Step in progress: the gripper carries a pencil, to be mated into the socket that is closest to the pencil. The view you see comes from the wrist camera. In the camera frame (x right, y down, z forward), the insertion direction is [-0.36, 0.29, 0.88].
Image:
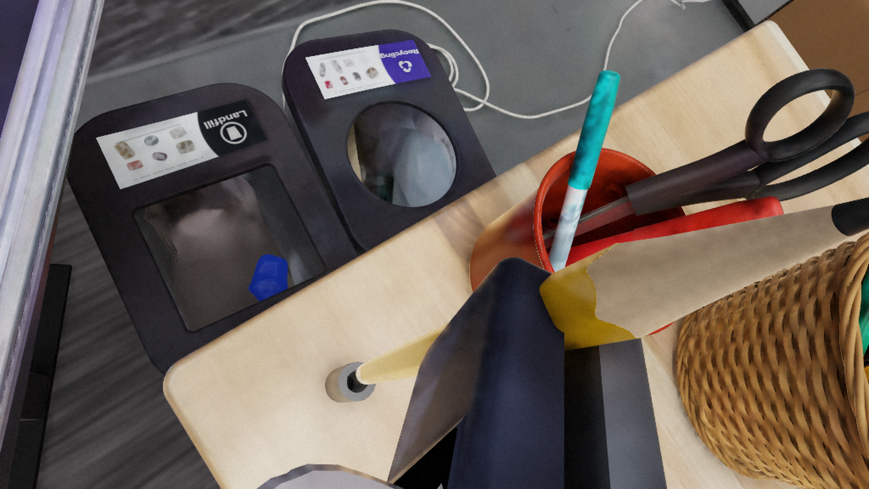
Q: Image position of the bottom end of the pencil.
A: (366, 373)

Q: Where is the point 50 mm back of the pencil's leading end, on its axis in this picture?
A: (391, 365)

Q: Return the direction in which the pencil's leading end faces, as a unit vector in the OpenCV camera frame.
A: [-0.26, 0.28, 0.92]

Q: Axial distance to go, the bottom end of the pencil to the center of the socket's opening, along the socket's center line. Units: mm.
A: Unclear from nearly end-on: probably 24 to 47 mm. A look from the side would help.

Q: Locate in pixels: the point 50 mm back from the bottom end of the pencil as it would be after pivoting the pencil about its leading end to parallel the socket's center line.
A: (410, 361)

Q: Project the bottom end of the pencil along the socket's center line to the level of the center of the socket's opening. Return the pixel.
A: (346, 379)

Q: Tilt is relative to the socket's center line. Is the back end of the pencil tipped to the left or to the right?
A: left

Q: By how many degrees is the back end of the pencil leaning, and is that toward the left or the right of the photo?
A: 6°, toward the left.

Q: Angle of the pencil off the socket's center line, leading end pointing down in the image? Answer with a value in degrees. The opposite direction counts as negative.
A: -1

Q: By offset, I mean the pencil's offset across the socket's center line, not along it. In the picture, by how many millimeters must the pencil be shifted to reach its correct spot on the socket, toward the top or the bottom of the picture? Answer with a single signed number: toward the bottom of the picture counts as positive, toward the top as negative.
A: +0.9 mm

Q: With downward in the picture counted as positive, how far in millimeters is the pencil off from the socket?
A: -0.9 mm

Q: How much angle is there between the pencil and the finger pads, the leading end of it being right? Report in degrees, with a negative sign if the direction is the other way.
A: 0

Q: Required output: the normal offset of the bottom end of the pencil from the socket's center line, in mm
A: 4.7 mm
